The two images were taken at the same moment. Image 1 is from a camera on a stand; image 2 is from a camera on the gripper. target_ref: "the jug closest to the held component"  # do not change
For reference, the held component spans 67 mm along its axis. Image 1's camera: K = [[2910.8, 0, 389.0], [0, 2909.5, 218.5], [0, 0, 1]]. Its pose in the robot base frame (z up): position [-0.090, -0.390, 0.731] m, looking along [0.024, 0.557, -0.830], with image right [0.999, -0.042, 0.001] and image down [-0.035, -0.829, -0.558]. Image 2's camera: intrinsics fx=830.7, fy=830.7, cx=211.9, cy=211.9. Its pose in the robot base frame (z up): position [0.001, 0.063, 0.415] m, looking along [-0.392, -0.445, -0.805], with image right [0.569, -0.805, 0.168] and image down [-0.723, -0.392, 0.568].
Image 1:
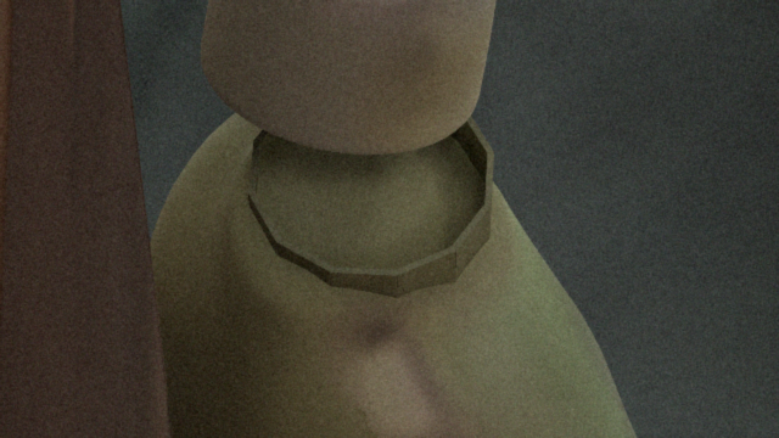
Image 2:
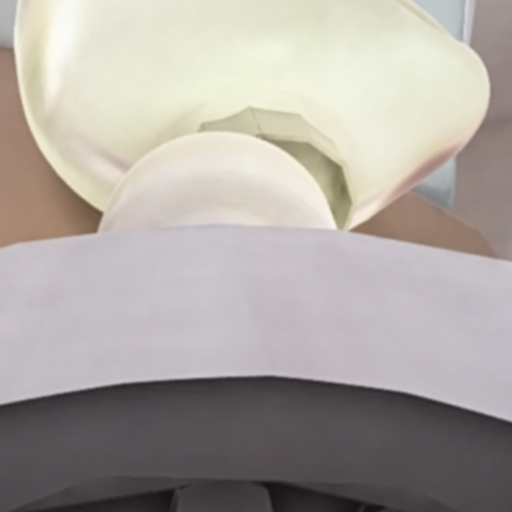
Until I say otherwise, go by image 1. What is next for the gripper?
Swing the held component's rear end 10° left and 20° towards the camera, pivoting on its leading end. Shift the held component 6.4 mm right and 14.3 mm towards the camera. Then slide it straight on.
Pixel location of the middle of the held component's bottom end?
(339, 74)
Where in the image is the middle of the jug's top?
(371, 172)
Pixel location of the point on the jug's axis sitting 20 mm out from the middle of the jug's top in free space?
(371, 115)
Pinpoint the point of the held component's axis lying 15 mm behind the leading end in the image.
(350, 13)
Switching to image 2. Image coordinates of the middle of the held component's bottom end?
(217, 244)
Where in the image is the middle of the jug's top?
(264, 216)
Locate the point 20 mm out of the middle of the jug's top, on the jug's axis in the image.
(282, 262)
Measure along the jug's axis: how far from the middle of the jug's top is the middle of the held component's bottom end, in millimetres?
14.5 mm
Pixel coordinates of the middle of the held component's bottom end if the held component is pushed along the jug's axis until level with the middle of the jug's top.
(207, 211)
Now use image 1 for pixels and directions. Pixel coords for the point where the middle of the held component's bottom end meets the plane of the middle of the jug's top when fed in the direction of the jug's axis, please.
(340, 116)
